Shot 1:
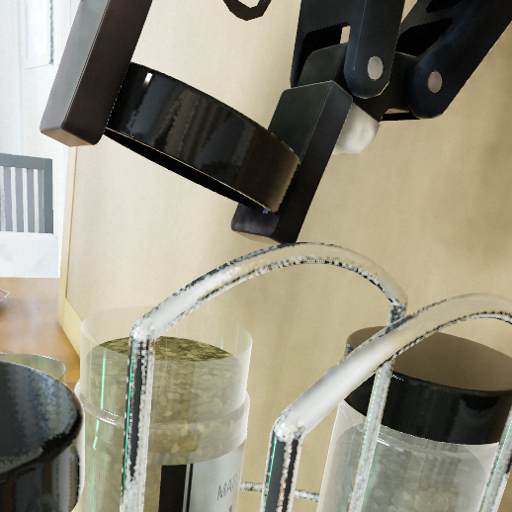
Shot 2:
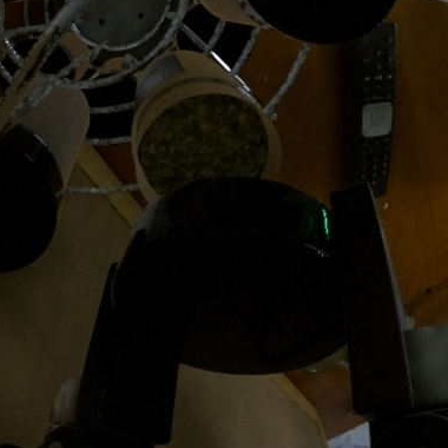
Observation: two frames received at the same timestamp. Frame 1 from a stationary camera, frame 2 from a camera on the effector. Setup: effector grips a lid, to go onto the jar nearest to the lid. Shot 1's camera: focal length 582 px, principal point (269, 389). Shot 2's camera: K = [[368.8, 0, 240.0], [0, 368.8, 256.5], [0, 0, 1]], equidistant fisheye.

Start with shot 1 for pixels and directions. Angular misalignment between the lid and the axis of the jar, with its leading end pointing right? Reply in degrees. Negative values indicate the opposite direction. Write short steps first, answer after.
Leading end at (184, 172)
10 mm back along its center line: (202, 127)
If it were straight, that would be at (188, 122)
The difference has a component of 14.7 px right
At about 4.7 px/mm, that's 14.7 / 4.7 = 3.1 mm
Its tail end leans asin(3.1 / 10) = 18° that way, so its leading end points left
So: -18
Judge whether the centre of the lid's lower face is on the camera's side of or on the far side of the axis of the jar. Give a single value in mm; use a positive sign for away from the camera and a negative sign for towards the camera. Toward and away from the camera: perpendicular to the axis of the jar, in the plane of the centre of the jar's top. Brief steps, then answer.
Shot 1: leading end at (184, 172), jar at (166, 361)
Shot 2: leading end at (240, 270), jar at (206, 154)
Let g be the gap along the axis, d the offset away from shot 1's camera, and s the offset to the right in shot 1
s ≈ 1.0 mm
In shot 1 it looks 42.0 mm out along the axis: 0.93 g + 0.36 d = 42.0
In shot 2 it looks 23.1 mm out along the axis: 0.41 g + 0.89 d - 0.18 s = 23.1
Solving: g = 42.6 mm, d = 6.5 mm
So: 6.5
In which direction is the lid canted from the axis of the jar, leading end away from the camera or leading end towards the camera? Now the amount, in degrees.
Towards, 7°
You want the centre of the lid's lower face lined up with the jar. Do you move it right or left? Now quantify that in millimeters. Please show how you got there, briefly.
Leading end at (184, 172), jar at (166, 361)
Gap along the axis ≈ 42.6 mm
Pushed straight on, it lands at (171, 352)
Its miss has a component of 4.1 px right
Scale that way ≈ 4.16 px/mm
Offset = 4.1 / 4.16 = 1.0 mm
So: Left, 1.0 mm
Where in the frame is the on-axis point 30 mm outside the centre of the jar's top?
(175, 233)
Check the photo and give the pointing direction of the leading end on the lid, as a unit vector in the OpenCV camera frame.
[-0.42, 0.89, 0.20]
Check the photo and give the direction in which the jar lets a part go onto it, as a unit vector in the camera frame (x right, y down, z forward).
[-0.13, 0.91, 0.39]
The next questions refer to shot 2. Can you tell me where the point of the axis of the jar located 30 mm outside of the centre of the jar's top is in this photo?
(228, 208)
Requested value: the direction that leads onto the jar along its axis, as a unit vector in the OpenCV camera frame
[-0.23, -0.61, 0.75]
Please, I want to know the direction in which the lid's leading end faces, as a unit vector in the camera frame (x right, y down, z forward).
[0.07, -0.74, 0.67]
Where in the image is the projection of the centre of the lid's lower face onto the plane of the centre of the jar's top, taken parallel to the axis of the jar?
(206, 175)
